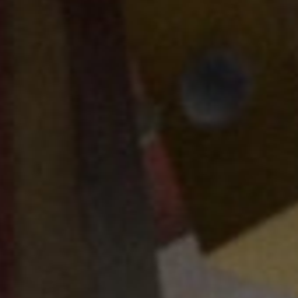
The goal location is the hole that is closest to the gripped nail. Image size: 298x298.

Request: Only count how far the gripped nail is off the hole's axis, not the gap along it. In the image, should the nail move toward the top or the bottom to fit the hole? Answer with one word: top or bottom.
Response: top

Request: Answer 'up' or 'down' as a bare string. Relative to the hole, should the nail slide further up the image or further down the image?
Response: up

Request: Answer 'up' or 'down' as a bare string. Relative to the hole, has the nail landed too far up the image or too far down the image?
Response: down
